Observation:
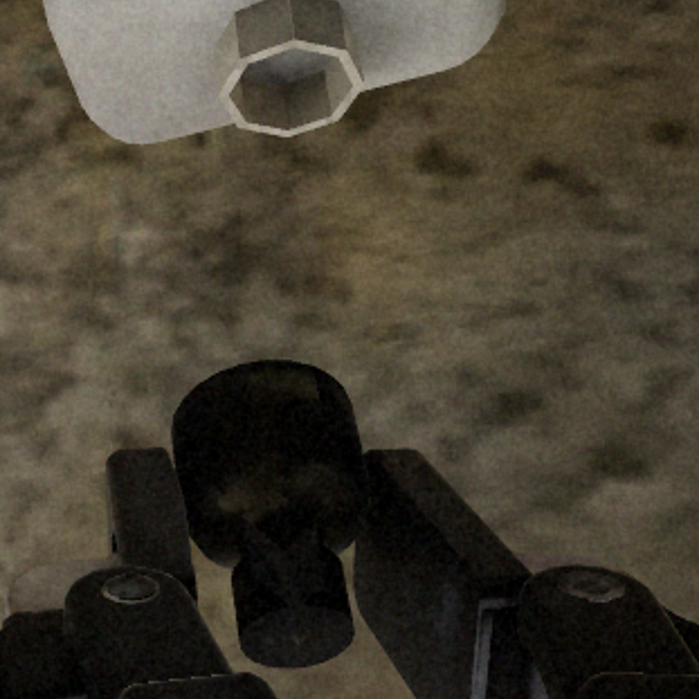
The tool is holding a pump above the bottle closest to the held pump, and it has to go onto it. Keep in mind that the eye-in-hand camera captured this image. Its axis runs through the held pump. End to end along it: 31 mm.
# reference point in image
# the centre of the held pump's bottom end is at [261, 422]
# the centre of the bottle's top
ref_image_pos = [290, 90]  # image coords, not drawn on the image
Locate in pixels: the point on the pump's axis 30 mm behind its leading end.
[296, 637]

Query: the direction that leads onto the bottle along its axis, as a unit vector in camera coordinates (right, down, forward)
[0.00, -0.85, 0.53]

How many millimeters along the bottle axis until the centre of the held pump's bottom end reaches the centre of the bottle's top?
45.0 mm

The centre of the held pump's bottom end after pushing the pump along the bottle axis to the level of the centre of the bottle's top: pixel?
[232, 147]

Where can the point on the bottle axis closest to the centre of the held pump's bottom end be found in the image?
[330, 374]

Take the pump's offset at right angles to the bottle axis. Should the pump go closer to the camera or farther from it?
Closer

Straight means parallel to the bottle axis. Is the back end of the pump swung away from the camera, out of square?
No

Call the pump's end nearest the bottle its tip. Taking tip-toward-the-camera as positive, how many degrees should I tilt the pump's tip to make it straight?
8 degrees

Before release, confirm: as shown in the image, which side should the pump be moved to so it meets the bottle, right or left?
Right

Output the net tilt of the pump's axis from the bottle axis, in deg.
9 deg
